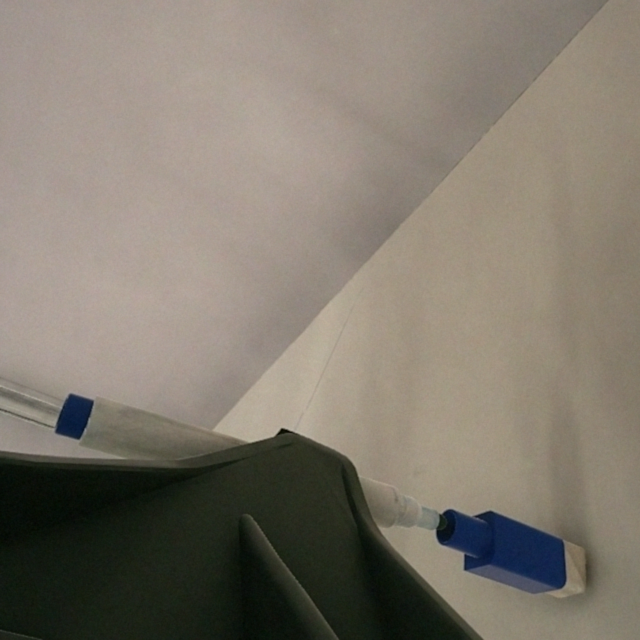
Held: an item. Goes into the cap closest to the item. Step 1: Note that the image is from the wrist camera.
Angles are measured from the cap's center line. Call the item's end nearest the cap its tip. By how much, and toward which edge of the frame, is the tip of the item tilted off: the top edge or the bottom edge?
3.4° toward the top edge
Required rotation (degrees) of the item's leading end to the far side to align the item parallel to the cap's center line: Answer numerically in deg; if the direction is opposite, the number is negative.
-4.0
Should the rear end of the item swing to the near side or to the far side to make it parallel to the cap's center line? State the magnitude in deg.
far side, 4.0°
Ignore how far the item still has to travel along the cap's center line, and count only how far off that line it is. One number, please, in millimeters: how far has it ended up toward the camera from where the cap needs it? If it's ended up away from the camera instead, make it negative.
+8.1 mm
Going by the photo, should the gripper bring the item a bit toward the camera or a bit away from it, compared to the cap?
A bit away from the camera, 8.1 mm.
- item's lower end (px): [445, 523]
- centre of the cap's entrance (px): [446, 526]
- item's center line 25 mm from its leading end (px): [353, 496]
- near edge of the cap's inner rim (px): [454, 529]
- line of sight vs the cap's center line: 56.0°
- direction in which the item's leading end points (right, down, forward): [0.86, 0.35, 0.37]
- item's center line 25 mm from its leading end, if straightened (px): [351, 488]
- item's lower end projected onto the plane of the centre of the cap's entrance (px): [466, 531]
